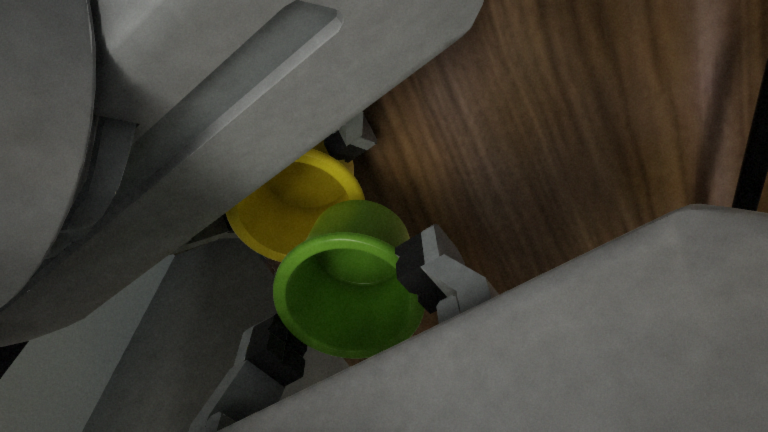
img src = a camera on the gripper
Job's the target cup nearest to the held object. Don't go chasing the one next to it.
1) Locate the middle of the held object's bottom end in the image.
(360, 243)
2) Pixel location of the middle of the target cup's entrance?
(295, 212)
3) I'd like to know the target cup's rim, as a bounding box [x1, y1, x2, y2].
[237, 162, 352, 256]
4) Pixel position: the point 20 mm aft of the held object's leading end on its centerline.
(354, 272)
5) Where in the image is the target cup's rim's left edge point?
(236, 204)
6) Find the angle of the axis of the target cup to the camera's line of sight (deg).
36
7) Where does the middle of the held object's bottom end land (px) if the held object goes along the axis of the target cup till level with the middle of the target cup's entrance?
(360, 237)
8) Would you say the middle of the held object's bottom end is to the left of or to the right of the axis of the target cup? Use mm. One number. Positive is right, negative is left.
27.0
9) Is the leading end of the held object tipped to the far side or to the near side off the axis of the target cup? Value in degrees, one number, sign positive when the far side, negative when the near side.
6
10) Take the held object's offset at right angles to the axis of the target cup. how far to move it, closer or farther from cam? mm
closer, 7.4 mm
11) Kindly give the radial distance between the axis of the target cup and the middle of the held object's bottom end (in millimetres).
28.0
